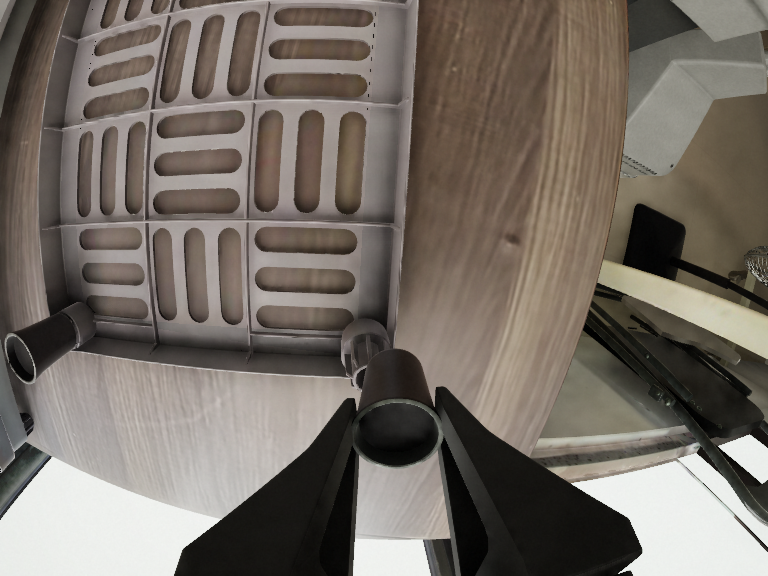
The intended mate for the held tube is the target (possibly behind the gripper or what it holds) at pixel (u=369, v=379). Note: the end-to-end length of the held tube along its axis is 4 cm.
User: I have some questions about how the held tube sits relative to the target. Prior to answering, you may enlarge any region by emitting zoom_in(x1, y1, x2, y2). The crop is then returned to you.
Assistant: zoom_in(330, 330, 480, 480)
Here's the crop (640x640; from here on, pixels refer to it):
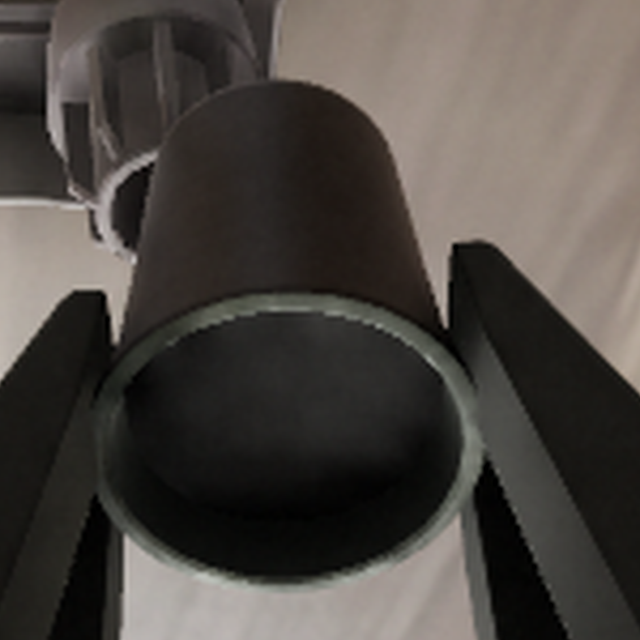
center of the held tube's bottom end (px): (274, 182)
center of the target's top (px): (168, 211)
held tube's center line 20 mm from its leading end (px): (279, 300)
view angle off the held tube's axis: 29 degrees
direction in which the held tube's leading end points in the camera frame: [0.00, -0.26, 0.97]
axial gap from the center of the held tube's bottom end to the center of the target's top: 0.39 cm
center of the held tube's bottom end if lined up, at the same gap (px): (171, 231)
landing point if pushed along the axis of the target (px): (268, 162)
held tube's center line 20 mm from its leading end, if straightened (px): (307, 299)
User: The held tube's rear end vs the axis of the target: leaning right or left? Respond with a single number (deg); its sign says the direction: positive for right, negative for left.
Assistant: -6
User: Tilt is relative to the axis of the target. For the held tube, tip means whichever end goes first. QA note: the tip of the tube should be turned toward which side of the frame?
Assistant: Left
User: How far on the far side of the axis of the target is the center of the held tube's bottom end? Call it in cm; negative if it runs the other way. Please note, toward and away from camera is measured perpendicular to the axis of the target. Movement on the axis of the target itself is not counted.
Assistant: -0.31
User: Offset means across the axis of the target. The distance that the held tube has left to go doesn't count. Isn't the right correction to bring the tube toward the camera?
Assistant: No
